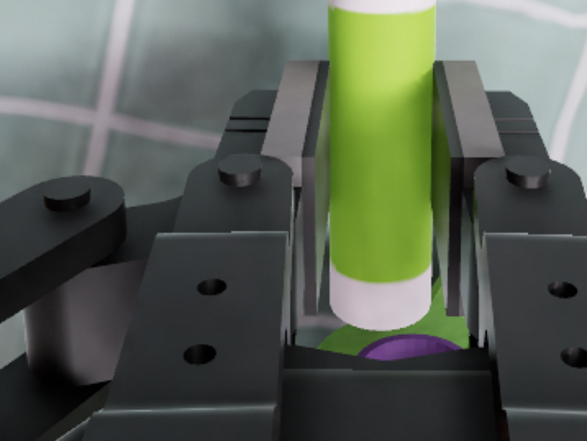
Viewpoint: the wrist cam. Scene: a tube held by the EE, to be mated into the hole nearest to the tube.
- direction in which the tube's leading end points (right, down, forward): [0.00, 0.97, 0.22]
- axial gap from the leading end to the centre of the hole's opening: 7 mm
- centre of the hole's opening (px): [415, 371]
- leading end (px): [380, 304]

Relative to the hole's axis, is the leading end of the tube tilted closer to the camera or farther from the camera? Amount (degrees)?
closer, 2.1°

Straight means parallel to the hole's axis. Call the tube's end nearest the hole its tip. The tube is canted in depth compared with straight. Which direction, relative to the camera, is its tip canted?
Toward the camera

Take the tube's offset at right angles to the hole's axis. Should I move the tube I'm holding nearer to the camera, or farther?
I should move it nearer.

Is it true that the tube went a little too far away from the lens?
Yes
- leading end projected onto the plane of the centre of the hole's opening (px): [380, 344]
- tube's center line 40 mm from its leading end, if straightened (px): [381, 72]
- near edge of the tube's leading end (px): [379, 333]
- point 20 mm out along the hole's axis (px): [417, 257]

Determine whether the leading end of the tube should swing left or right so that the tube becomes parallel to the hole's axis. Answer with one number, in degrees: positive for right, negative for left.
-0.1
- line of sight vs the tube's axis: 59.6°
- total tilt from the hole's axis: 2.1°
